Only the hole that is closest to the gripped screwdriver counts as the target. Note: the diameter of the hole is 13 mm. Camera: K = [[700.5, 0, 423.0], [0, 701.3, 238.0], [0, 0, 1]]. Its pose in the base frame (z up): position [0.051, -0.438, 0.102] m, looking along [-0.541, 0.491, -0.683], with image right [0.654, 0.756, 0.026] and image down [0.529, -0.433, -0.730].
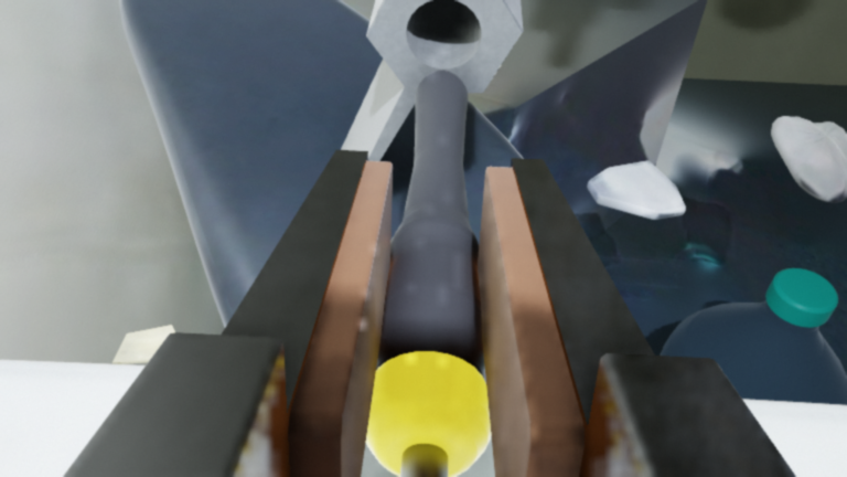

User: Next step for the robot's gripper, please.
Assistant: Tilt the gripped screwdriver's tail end 4.5° farther from the camera, pivoting on its leading end. Move the gripped screwdriver 8.8 mm closer to the camera. Then push it straight in.

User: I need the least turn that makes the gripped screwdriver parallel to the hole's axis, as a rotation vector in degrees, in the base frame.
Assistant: [3, 3, -1]

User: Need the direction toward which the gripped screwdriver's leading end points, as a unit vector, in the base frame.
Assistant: [-0.72, 0.68, -0.08]

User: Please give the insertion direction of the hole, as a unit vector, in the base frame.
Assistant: [-0.71, 0.70, 0.00]

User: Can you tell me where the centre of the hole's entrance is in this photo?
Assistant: (443, 35)

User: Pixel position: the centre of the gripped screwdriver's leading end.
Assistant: (442, 85)

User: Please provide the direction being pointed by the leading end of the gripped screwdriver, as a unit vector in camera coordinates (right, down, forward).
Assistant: [0.04, -0.62, 0.78]

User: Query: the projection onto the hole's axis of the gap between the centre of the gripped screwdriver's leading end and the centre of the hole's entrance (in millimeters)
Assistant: 1.7 mm

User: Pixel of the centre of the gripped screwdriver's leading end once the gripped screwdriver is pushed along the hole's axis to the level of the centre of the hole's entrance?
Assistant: (442, 80)
